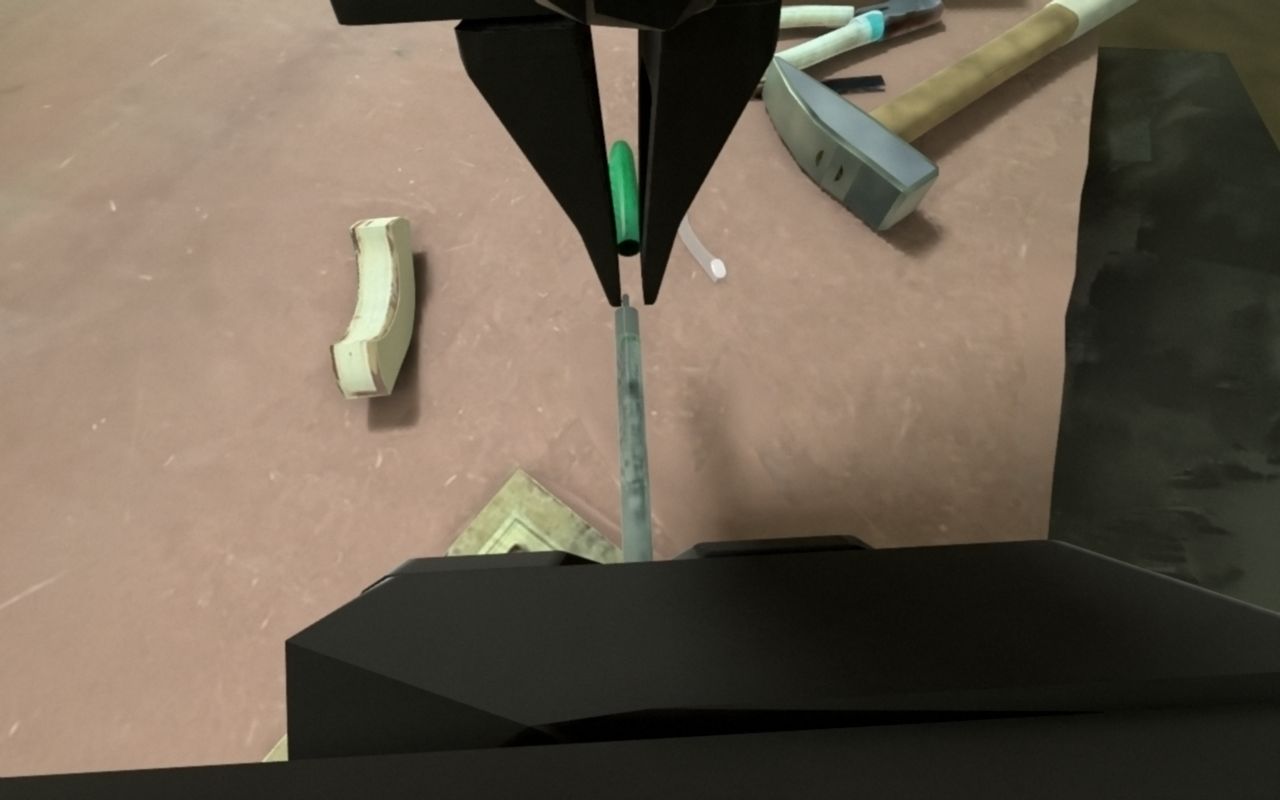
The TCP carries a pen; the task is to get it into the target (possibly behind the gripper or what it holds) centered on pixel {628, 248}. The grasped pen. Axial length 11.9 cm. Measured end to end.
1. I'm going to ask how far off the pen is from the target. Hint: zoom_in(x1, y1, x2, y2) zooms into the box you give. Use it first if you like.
zoom_in(530, 220, 760, 450)
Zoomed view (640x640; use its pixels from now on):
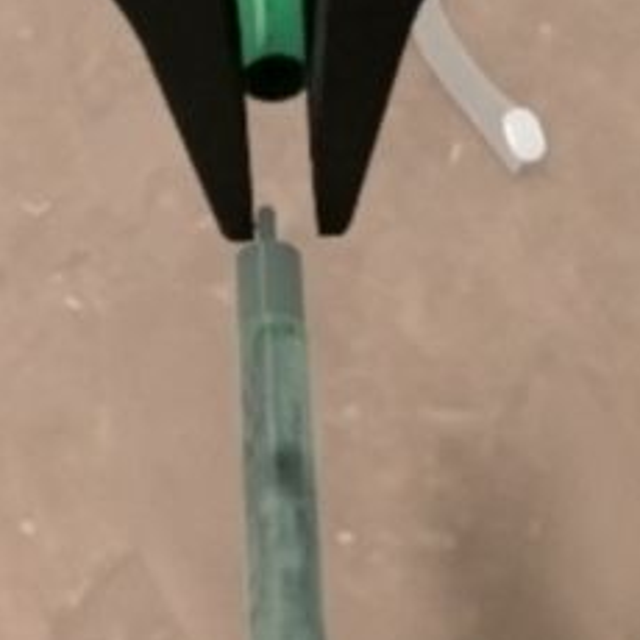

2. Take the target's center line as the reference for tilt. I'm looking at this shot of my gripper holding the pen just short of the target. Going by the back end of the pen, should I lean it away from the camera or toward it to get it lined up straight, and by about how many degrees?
Away from the camera, 3°

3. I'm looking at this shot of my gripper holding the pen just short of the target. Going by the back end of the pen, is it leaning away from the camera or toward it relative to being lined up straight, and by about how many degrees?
Toward the camera, 3°

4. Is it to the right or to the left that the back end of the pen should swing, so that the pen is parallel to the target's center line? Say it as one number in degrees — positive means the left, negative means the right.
-1

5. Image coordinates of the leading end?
x=265, y=207

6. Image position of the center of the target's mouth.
x=274, y=78

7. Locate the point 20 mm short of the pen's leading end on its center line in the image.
x=273, y=361

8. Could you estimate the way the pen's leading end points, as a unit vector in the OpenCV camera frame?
[-0.05, -0.90, 0.43]

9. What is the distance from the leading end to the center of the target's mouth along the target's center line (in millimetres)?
18

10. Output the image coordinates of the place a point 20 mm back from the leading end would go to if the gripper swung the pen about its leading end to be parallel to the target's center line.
x=277, y=365

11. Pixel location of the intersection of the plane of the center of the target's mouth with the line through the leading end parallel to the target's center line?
x=256, y=75

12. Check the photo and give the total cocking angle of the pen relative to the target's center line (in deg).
3
